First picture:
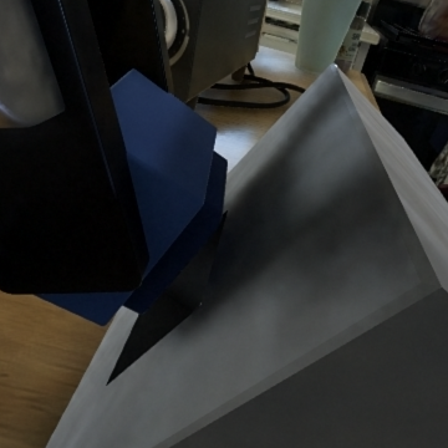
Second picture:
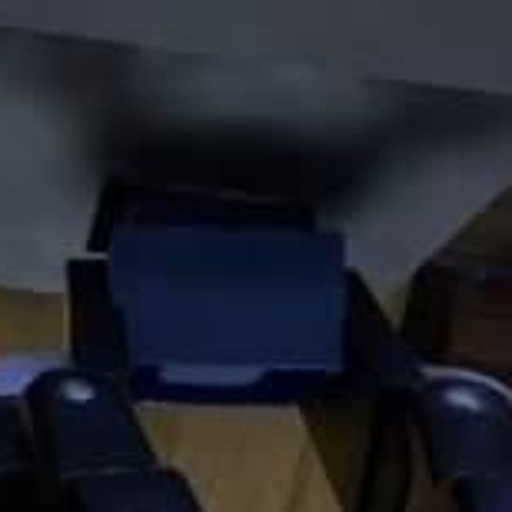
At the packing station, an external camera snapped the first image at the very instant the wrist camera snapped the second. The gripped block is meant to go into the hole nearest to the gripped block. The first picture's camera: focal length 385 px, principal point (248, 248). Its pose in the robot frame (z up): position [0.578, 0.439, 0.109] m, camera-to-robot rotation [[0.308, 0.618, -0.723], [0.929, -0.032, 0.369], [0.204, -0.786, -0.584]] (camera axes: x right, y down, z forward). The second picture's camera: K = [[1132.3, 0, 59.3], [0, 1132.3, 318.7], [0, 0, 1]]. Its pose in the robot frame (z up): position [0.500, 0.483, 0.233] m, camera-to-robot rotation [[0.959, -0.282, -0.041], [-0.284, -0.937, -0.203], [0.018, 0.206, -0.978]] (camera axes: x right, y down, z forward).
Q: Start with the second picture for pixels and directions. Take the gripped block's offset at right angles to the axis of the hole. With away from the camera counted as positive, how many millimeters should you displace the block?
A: 15.0 mm
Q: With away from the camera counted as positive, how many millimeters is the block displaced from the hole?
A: -15.0 mm
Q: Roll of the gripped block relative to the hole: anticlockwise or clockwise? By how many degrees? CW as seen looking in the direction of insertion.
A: 3° anticlockwise
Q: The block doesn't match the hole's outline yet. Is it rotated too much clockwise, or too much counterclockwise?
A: It's rotated too much counterclockwise.
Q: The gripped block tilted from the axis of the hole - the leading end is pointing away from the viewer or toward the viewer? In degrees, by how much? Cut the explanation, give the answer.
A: 4° toward
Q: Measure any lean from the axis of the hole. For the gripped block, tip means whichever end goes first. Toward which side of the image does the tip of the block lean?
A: Left
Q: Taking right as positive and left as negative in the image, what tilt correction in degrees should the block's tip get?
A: 4°
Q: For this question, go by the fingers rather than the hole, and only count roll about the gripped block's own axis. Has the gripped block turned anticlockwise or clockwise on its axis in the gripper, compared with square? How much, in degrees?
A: 2° anticlockwise
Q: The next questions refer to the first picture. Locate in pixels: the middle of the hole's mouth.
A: (170, 292)
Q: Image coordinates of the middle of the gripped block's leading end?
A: (186, 233)
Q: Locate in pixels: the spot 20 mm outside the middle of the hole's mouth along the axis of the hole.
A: (90, 238)
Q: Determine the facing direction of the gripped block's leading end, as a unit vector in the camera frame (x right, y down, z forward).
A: [0.79, 0.50, 0.36]
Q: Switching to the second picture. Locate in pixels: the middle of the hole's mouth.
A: (193, 228)
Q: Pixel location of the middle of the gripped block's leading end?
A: (211, 230)
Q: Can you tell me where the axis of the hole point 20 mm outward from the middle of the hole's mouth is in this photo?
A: (183, 344)
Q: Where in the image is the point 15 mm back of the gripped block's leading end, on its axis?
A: (212, 328)
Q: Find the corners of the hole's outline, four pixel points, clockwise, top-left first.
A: (105, 173), (320, 201), (266, 274), (84, 251)
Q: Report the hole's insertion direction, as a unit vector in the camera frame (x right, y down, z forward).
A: [0.11, -0.95, 0.31]
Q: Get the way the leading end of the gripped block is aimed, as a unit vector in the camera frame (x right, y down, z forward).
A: [0.03, -0.97, 0.25]
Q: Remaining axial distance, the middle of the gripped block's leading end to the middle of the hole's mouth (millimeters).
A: 6.6 mm
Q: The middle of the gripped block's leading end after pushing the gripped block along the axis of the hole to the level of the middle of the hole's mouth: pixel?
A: (214, 191)
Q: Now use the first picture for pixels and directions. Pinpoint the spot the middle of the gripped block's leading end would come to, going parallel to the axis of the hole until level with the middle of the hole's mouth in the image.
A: (213, 253)
